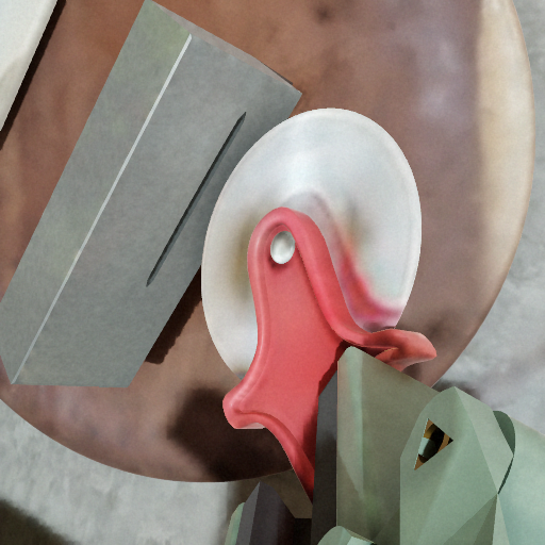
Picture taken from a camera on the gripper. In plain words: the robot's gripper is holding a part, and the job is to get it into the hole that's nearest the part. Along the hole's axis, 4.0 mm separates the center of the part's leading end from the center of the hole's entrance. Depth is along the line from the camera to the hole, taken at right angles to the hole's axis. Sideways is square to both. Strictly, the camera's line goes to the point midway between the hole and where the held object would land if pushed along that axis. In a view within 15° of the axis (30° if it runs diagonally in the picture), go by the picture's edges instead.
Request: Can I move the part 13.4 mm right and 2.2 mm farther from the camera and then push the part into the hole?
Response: Not yet. That move goes the wrong way. Swing the part's rear end 3 degrees right, pivoting on its leading end. Move the part 13.4 mm left and 2.2 mm farther from the camera. Then guide it straight in.

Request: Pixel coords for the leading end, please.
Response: (230, 174)

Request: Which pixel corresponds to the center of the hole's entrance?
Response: (192, 204)

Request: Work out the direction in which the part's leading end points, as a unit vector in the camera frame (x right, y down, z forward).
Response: [-0.47, -0.61, 0.64]

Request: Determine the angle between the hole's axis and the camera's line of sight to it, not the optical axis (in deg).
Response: 42

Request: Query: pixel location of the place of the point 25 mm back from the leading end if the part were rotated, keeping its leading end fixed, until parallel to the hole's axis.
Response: (277, 223)

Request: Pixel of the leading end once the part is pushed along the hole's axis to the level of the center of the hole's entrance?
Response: (224, 167)
